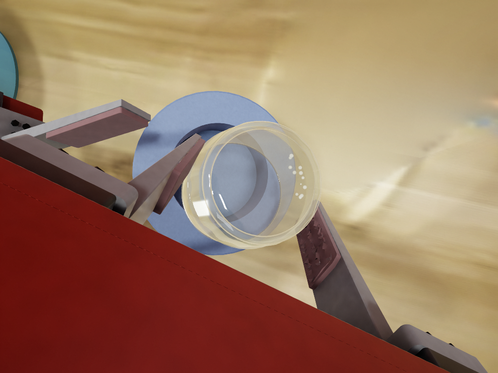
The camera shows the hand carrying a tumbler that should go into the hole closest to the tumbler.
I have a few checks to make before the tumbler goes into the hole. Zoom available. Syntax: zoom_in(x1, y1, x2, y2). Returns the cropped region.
zoom_in(120, 100, 350, 330)
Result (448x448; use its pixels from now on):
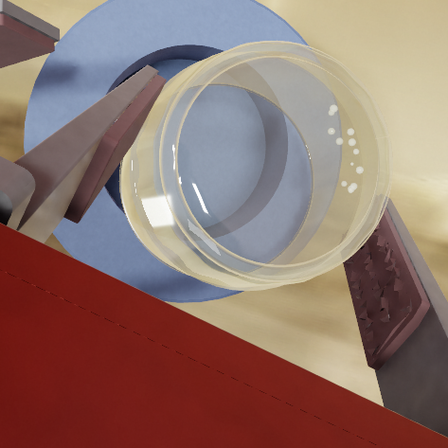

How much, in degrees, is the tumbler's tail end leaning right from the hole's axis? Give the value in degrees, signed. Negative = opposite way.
-2.1

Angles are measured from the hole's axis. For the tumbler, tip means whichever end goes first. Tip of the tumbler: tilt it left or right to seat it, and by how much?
Left by 2.1°

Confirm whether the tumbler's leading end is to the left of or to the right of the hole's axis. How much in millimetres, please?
right, 7.8 mm

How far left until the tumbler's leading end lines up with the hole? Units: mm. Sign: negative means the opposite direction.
7.8

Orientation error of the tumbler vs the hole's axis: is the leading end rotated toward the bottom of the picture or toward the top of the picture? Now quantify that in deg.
down, 5.0°

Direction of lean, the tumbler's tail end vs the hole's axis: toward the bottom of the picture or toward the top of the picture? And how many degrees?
up, 5.0°

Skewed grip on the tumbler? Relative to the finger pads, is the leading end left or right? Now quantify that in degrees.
left, 0.5°

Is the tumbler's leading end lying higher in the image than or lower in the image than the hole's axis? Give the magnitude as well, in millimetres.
lower, 14.1 mm

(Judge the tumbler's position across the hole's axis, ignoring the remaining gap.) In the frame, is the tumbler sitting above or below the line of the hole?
Below
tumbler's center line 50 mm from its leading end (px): [250, 170]
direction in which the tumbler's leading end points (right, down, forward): [-0.23, 0.08, 0.97]

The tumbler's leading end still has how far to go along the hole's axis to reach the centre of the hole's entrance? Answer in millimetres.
Hard to tell when looking along the axis: probably 0 to 17 mm. A side view would help.
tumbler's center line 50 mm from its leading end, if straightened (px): [256, 184]
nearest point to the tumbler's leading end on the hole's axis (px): [199, 142]
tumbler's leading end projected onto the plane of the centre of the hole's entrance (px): [214, 179]
